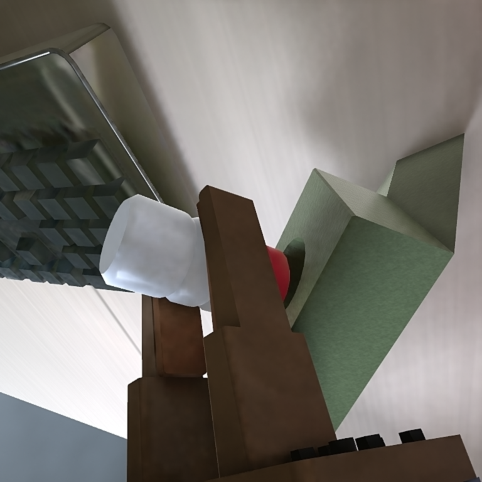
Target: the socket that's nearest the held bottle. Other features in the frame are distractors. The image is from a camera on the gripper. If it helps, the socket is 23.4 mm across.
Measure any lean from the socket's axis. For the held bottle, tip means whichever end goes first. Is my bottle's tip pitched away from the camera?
Yes.
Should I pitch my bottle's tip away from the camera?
No.
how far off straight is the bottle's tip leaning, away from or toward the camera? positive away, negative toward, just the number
+17°
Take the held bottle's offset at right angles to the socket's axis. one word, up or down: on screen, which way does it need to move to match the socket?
up
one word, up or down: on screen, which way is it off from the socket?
down
